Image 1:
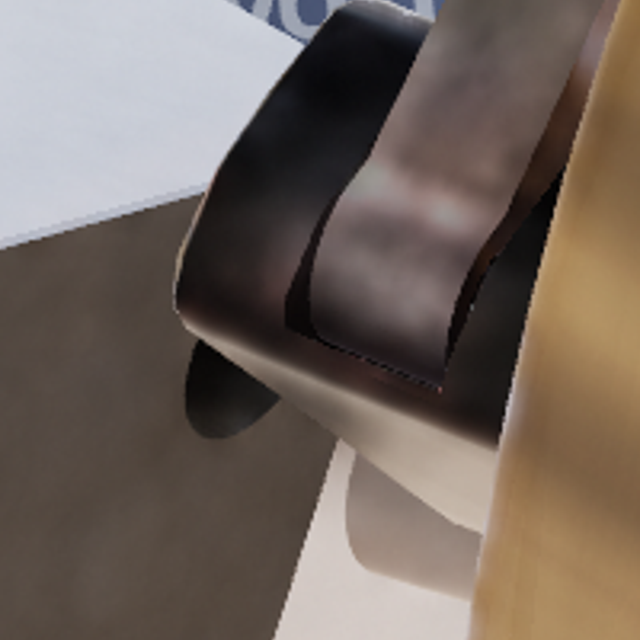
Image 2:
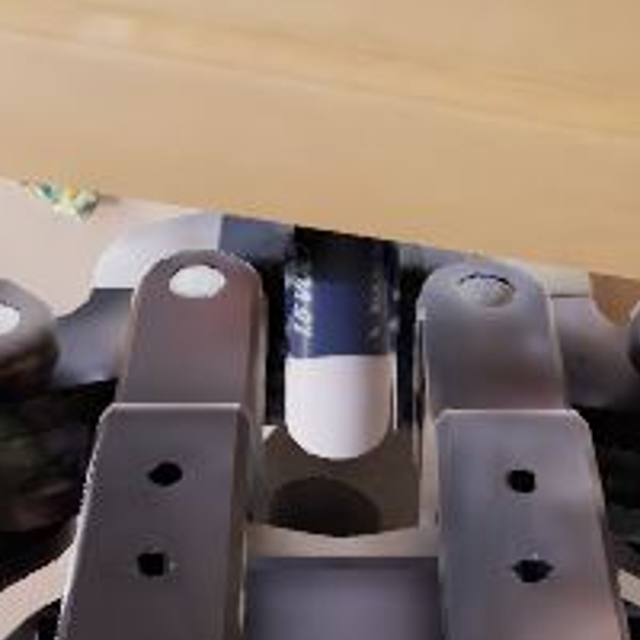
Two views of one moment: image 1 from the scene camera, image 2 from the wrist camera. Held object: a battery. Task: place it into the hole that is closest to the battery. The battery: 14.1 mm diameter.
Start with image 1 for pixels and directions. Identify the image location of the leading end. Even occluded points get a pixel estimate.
(382, 470)
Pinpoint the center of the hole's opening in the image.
(259, 335)
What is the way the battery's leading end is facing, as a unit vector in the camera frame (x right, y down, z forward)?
[-0.83, -0.26, 0.50]
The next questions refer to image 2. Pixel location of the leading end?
(337, 427)
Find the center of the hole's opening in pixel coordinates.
(323, 517)
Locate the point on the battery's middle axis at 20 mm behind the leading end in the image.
(339, 324)
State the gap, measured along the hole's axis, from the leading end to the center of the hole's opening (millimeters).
11.2 mm
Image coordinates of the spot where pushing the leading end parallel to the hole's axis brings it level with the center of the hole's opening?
(326, 487)
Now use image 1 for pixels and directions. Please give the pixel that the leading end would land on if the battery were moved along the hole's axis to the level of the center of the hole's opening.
(259, 398)
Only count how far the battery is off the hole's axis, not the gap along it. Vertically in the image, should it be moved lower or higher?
Higher
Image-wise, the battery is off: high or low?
Low
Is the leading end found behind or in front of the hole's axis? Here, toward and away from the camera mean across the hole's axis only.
behind
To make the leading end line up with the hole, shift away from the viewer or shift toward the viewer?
toward
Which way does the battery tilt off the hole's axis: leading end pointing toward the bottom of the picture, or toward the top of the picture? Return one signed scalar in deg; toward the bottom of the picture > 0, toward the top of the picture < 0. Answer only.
11.6
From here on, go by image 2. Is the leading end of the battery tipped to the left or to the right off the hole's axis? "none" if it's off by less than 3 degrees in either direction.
right
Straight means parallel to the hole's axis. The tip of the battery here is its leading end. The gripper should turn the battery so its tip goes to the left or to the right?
So the tip goes to the left.
